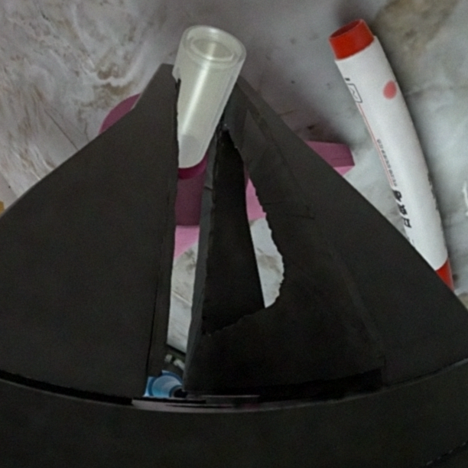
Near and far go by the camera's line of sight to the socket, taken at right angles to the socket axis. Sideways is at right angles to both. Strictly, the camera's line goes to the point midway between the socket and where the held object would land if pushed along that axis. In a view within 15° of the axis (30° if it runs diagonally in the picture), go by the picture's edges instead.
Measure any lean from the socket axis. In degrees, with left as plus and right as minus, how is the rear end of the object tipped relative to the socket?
+7°

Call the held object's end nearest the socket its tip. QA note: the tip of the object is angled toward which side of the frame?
Right

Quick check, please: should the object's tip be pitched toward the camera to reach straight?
No

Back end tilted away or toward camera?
away

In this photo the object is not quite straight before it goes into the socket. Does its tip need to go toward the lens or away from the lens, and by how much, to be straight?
Away from the lens, 2°
